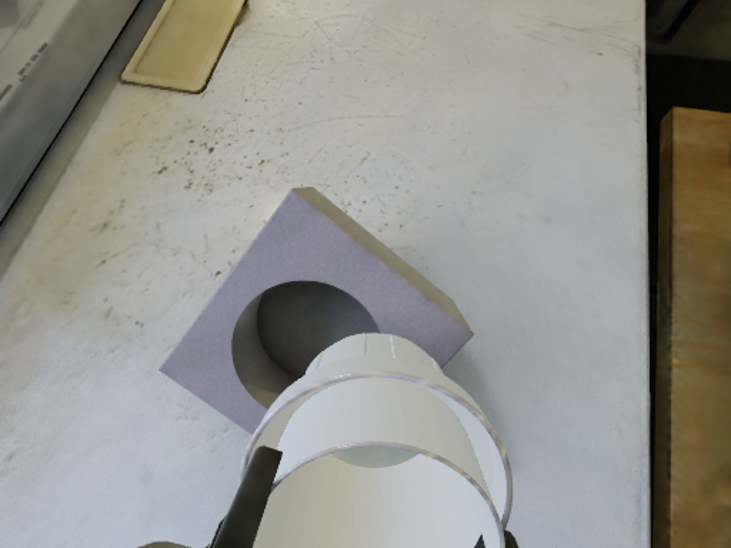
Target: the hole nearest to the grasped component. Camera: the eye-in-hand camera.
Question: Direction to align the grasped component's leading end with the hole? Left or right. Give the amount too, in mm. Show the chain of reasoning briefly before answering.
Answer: Leading end at (374, 401), hole at (307, 354)
Gap along the axis ≈ 33.9 mm
Pushed straight in, it lands at (374, 362)
Its miss has a component of 67.8 px right
Scale that way ≈ 2.11 px/mm
Offset = 67.8 / 2.11 = 32.1 mm
=> left, 32.1 mm
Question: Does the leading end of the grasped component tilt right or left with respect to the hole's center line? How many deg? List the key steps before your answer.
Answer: Leading end at (374, 401)
50 mm back along its center line: (375, 504)
If it were straight, that would be at (371, 507)
The difference has a component of 2.5 px right
At about 3.8 px/mm, that's 2.5 / 3.8 = 0.7 mm
Its tail end leans asin(0.7 / 50) = 1° that way, so its leading end points left
=> left, 1°
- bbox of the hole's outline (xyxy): [231, 280, 383, 421]
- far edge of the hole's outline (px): (294, 420)
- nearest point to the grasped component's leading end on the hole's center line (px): (291, 392)
